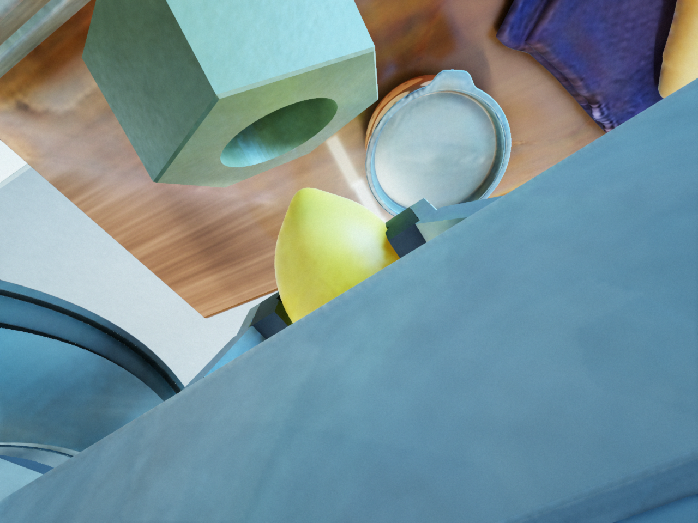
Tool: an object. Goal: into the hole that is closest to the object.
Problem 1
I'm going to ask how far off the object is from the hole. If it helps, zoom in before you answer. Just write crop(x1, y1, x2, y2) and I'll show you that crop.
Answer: crop(160, 20, 500, 360)
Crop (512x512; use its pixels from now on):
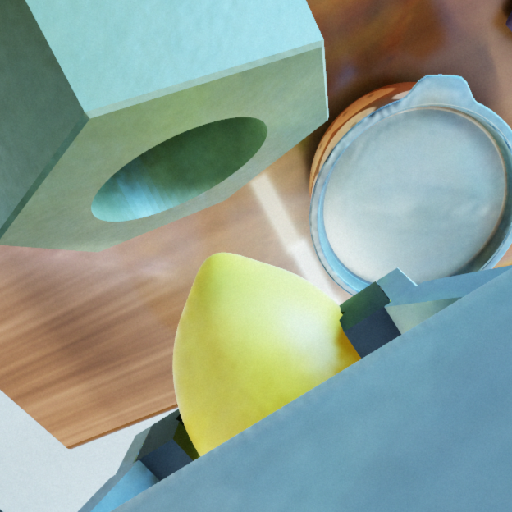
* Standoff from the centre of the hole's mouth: 16.6 mm
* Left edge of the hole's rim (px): (96, 217)
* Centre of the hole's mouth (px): (182, 174)
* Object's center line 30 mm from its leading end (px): (277, 386)
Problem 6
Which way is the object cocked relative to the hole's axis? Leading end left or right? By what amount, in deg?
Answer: Right, 1°
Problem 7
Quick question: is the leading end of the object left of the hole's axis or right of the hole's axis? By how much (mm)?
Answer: Left, 2.0 mm
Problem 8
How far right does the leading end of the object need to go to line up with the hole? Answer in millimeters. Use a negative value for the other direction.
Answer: 2.0
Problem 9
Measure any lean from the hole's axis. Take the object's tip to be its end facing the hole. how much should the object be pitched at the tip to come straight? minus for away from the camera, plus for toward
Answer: +2°
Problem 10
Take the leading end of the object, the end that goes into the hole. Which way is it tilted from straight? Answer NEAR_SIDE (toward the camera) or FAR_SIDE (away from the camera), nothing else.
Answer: FAR_SIDE
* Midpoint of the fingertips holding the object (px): (280, 379)
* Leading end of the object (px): (212, 255)
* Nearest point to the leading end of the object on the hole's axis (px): (221, 250)
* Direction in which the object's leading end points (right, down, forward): [-0.44, -0.89, -0.08]
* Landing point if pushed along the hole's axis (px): (173, 179)
